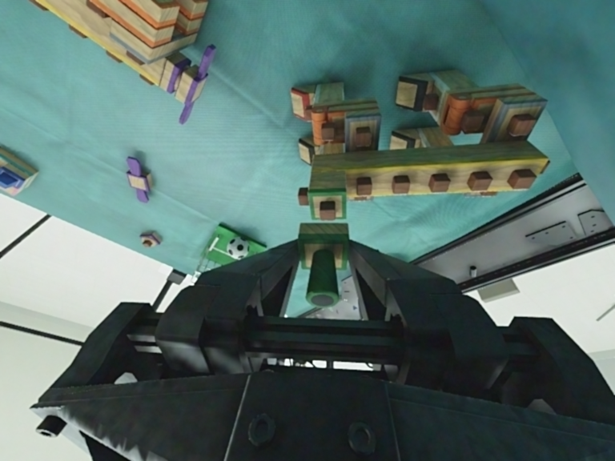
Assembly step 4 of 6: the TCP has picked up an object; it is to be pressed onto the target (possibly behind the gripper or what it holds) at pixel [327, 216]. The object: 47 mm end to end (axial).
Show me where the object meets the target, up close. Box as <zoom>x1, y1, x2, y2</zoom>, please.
<zoom>240, 150, 380, 290</zoom>
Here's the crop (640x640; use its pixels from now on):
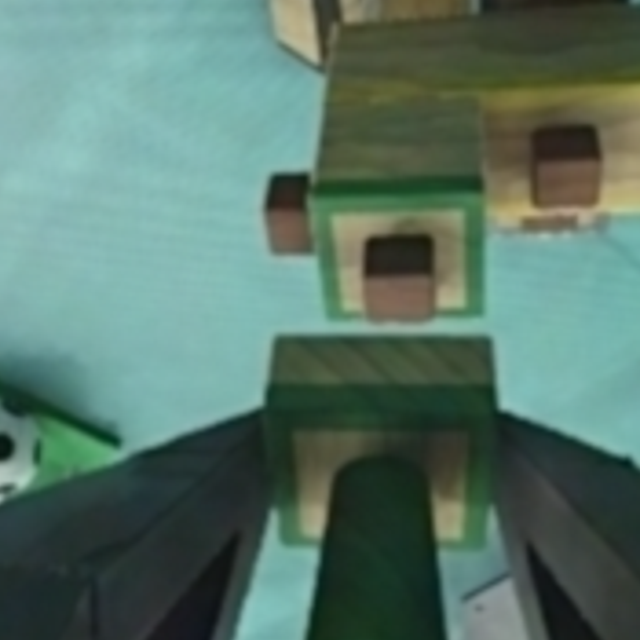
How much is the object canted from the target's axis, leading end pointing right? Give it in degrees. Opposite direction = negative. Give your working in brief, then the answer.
Leading end at [383, 405]
30 mm back along its center line: [378, 571]
If it were straight, that would be at [374, 573]
The difference has a component of 4.3 px right
At about 7.61 px/mm, that's 4.3 / 7.61 = 0.6 mm
Its rear end leans asin(0.6 / 30) = 1° that way, so its leading end points left
Final answer: -1
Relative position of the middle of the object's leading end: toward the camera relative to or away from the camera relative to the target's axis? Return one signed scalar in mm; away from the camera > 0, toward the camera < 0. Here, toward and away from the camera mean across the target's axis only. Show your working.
Leading end at [383, 405], target at [398, 303]
Gap along the axis ≈ 34.4 mm
Pushed straight on, it lands at [390, 257]
Its miss has a component of 45.1 px toward the camera
Scale that way ≈ 4.28 px/mm
Offset = 45.1 / 4.28 = 10.5 mm
Final answer: -10.5
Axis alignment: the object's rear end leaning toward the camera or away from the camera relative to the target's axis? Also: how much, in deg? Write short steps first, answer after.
If it were straight, the object would be seen about 48° from end-on
It's seen about 47° from end-on
Its rear end leans 48 - 47 = 1° toward the camera, so its leading end points away from the camera
Final answer: toward, 1°
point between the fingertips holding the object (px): [382, 425]
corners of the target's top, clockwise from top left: [360, 277], [432, 275], [435, 327], [366, 329]
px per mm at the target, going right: 5.6
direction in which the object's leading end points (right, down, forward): [0.07, -0.71, 0.71]
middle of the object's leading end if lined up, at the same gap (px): [391, 450]
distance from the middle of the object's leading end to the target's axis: 10.7 mm
